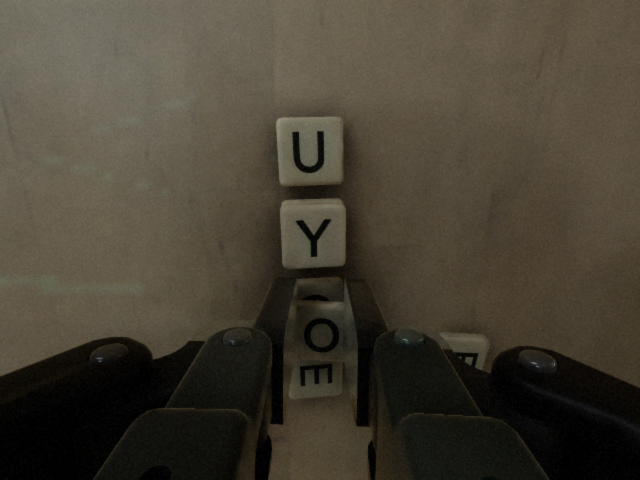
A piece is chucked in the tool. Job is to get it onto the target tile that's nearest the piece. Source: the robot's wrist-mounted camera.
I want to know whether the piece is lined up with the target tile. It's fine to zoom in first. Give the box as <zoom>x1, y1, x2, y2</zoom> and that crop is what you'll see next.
<zoom>240, 240, 400, 400</zoom>
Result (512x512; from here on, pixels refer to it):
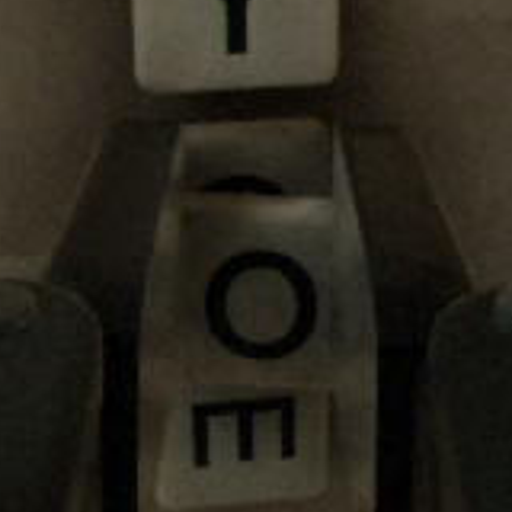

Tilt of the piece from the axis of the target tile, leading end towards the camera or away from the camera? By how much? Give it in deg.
Away, 3 degrees

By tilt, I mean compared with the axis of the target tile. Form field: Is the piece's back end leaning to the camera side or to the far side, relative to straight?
The back end leans 3° to the camera side.

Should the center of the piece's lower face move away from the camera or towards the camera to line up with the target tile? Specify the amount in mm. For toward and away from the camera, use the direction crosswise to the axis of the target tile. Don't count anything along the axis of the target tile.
Towards, 5.2 mm

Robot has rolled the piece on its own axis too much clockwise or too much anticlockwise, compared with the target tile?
clockwise

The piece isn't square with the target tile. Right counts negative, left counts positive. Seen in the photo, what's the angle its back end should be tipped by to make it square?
-9°

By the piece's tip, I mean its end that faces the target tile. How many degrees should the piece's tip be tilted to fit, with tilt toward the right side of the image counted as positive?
-9°

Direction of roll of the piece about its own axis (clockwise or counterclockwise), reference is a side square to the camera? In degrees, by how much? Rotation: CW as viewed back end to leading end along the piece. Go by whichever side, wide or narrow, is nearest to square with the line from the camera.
Counterclockwise, 3 degrees

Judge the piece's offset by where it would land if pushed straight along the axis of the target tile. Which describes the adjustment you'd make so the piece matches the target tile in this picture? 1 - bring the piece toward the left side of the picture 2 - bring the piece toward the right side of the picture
1

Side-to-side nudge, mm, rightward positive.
-0.7 mm

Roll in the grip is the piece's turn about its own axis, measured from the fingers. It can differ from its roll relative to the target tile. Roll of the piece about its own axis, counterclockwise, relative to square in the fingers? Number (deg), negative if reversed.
0

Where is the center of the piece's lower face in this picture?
[260, 281]

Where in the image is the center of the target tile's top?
[239, 224]

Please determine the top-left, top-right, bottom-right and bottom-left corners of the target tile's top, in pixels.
[140, 142], [332, 130], [332, 299], [149, 315]

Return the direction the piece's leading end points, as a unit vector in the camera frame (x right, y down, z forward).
[0.05, -0.24, 0.97]

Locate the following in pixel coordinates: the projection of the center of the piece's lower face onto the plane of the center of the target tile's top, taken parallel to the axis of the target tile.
[256, 266]
